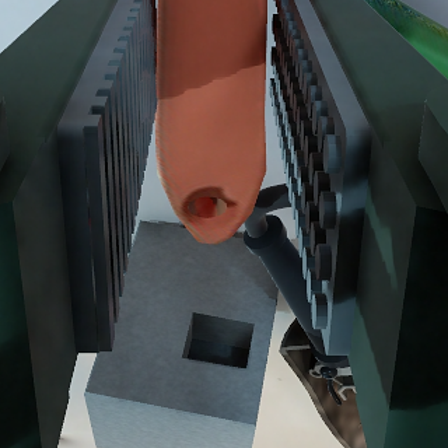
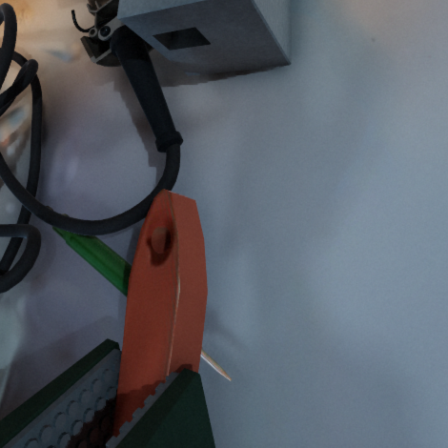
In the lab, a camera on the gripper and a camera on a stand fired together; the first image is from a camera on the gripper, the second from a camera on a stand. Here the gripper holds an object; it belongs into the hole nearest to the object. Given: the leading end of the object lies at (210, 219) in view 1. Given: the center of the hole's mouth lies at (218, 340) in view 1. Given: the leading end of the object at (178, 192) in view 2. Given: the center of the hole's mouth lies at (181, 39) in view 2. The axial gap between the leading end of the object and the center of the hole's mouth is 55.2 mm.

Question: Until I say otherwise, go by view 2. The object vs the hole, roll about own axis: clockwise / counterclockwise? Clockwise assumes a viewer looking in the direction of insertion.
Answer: Counterclockwise

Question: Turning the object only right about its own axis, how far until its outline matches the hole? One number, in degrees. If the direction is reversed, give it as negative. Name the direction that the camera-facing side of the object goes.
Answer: 12

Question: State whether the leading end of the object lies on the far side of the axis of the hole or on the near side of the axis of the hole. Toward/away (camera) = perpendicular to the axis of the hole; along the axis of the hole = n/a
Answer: Near side

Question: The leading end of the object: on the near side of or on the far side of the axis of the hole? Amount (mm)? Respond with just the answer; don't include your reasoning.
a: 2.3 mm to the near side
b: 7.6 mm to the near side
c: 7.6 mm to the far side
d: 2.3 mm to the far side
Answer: a

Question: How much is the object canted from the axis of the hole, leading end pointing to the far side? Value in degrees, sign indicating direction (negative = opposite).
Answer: 4

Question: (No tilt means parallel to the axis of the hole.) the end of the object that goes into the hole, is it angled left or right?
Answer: right

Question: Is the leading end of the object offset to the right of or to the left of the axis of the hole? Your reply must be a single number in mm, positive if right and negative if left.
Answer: 3.2

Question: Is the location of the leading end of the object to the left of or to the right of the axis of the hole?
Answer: Right
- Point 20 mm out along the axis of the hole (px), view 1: (221, 303)
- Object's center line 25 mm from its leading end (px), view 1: (215, 151)
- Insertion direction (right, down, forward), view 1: [-0.06, 0.63, 0.77]
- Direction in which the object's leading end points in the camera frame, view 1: [-0.07, 0.56, 0.83]
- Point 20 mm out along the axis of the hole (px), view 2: (177, 91)
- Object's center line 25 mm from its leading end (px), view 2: (166, 275)
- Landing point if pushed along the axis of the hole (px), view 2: (190, 37)
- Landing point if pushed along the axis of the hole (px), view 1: (204, 339)

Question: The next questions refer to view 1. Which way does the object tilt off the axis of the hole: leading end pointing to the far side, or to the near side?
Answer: Far side

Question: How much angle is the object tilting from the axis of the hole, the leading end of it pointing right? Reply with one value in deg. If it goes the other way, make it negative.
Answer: -1
